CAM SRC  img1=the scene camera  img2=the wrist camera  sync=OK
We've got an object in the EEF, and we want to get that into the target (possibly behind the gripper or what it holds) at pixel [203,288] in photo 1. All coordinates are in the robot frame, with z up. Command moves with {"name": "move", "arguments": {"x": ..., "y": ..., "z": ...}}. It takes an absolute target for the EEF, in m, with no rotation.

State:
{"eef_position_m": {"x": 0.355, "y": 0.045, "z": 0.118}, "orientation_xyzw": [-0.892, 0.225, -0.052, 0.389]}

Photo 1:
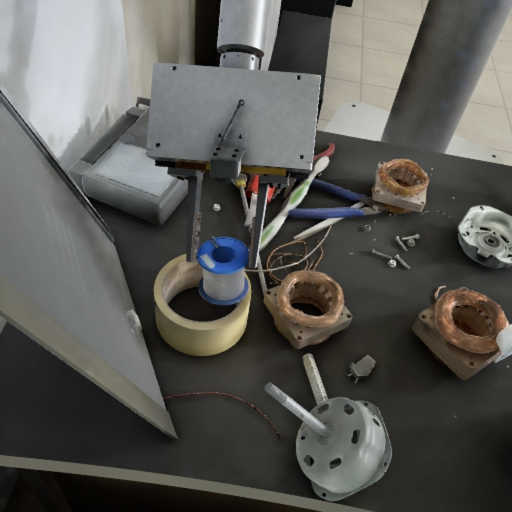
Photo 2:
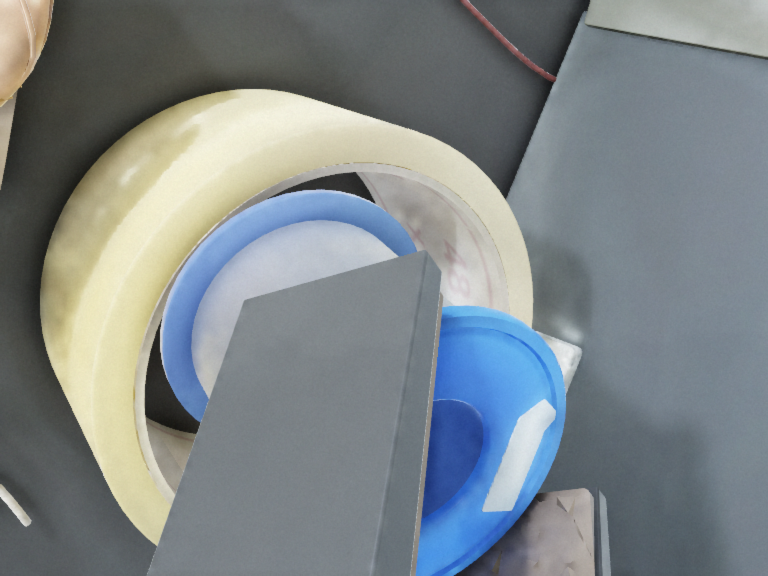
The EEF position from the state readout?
{"x": 0.355, "y": 0.045, "z": 0.118}
